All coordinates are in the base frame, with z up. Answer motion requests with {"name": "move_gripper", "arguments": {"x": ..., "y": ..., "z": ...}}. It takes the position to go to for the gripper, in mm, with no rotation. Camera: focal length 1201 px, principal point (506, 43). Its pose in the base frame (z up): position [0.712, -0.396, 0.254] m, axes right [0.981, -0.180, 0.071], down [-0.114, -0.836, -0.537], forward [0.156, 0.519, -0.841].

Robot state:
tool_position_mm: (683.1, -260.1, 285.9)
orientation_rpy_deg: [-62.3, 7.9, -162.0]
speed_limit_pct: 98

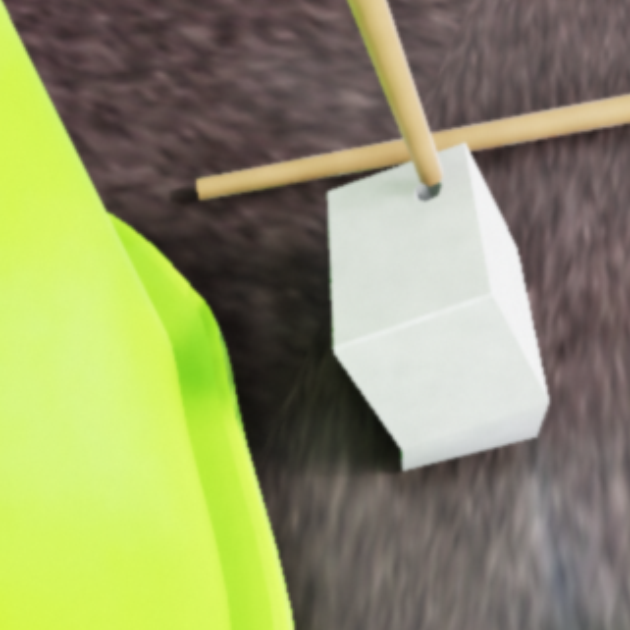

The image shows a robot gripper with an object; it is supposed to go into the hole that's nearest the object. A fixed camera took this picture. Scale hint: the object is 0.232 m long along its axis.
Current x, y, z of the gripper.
(683.1, -260.1, 285.9)
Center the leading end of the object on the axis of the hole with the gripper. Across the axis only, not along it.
{"name": "move_gripper", "arguments": {"x": 681.6, "y": -261.4, "z": 285.9}}
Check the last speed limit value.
98%
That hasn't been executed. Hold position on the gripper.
{"name": "move_gripper", "arguments": {"x": 683.1, "y": -260.1, "z": 285.9}}
